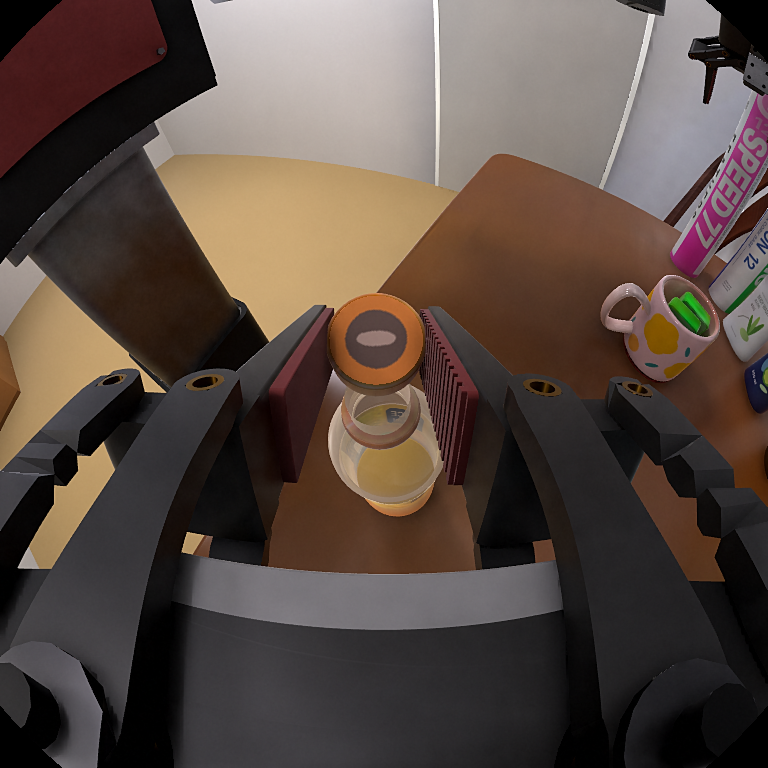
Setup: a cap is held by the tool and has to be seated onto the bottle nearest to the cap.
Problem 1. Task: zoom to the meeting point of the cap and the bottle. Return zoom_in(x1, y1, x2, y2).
zoom_in(270, 260, 480, 470)
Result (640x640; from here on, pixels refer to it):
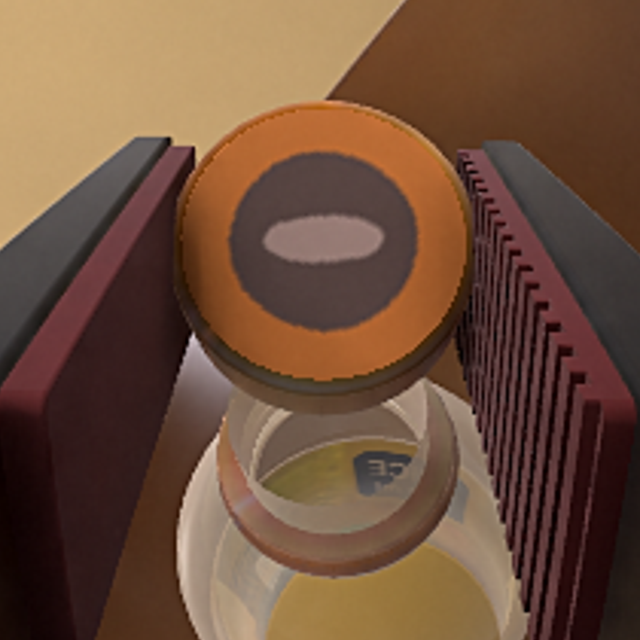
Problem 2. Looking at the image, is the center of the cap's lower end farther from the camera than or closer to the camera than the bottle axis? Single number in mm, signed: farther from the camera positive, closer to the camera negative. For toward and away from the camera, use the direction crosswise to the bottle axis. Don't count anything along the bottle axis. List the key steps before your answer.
Lower end at [324, 274], bottle at [334, 444]
Gap along the axis ≈ 32.6 mm
Pushed straight on, it lands at [346, 395]
Its miss has a component of 44.9 px farther from the camera
Scale that way ≈ 6.52 px/mm
Offset = 44.9 / 6.52 = 6.9 mm
Answer: 6.9
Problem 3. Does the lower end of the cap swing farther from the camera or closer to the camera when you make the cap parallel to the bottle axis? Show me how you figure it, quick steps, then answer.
Lower end at [324, 274]
10 mm back along its center line: [323, 249]
If it were straight, that would be at [315, 225]
The difference has a component of 22.6 px closer to the camera
At about 7.84 px/mm, that's 22.6 / 7.84 = 2.9 mm
Its top leans asin(2.9 / 10) = 17° that way, so its lower end points farther from the camera
Answer: Closer
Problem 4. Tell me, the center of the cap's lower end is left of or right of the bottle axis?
Right
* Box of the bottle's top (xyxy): [217, 339, 452, 557]
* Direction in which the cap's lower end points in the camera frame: [-0.02, 0.17, 0.98]
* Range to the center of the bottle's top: 14.6 cm
